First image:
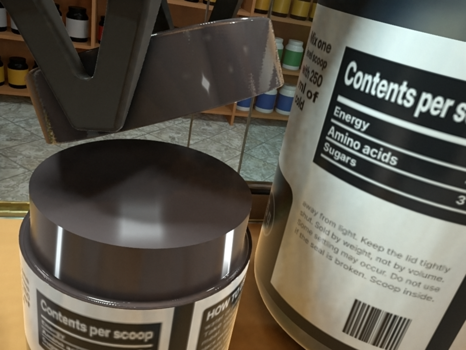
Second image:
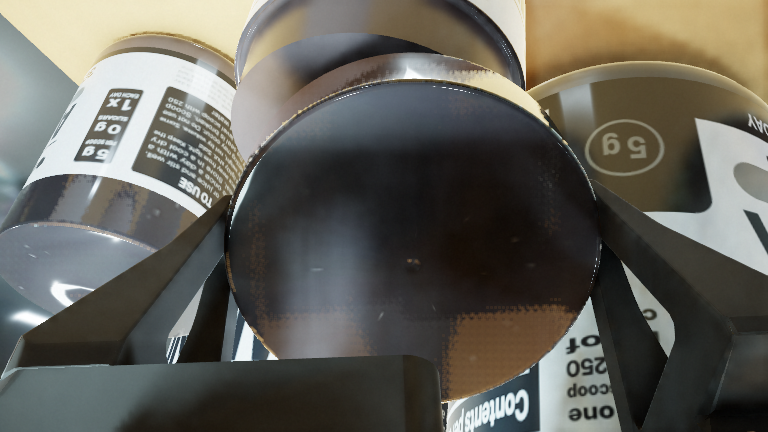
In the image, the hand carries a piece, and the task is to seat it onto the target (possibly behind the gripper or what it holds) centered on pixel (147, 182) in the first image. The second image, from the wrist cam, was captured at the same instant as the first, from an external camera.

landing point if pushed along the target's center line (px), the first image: [162, 168]
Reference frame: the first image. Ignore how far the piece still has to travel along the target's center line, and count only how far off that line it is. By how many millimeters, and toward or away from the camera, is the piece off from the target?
13.2 mm away from the camera.
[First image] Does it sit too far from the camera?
Yes.
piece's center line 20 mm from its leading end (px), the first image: [154, 60]
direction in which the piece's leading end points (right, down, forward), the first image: [0.23, 0.94, 0.24]
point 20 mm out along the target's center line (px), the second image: [360, 198]
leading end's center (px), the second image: [409, 218]
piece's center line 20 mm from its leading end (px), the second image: [411, 256]
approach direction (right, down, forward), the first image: [-0.17, 0.88, 0.44]
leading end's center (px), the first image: [168, 111]
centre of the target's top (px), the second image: [369, 146]
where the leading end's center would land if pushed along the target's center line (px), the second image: [417, 151]
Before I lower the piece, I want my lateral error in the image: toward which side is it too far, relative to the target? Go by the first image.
The right.
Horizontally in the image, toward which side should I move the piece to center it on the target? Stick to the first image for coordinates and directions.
The left.
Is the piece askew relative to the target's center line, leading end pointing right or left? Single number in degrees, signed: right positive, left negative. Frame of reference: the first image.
21
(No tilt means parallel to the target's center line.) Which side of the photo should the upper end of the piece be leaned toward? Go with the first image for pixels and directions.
The right.
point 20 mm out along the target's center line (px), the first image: [151, 134]
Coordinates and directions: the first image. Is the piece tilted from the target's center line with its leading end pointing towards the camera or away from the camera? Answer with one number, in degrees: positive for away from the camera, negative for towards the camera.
-16
